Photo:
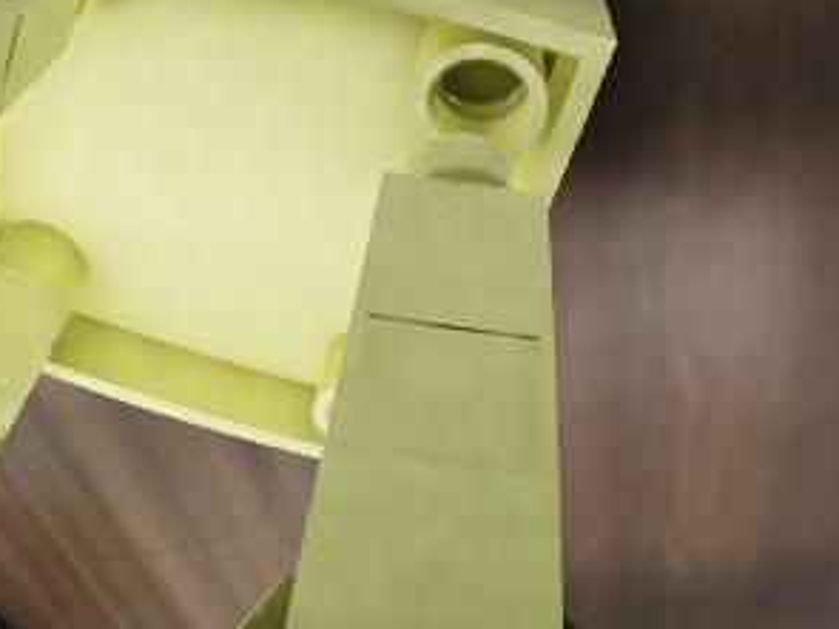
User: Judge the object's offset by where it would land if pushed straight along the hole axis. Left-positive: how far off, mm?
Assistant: 3.3 mm
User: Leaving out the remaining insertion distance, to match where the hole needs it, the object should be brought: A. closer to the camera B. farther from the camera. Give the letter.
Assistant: A
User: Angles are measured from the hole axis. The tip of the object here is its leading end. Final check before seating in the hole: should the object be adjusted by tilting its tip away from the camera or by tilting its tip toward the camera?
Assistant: It should be adjusted by tilting its tip 2° away from the camera.
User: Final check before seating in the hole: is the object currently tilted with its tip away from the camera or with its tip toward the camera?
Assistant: It is tilted with its tip 2° toward the camera.
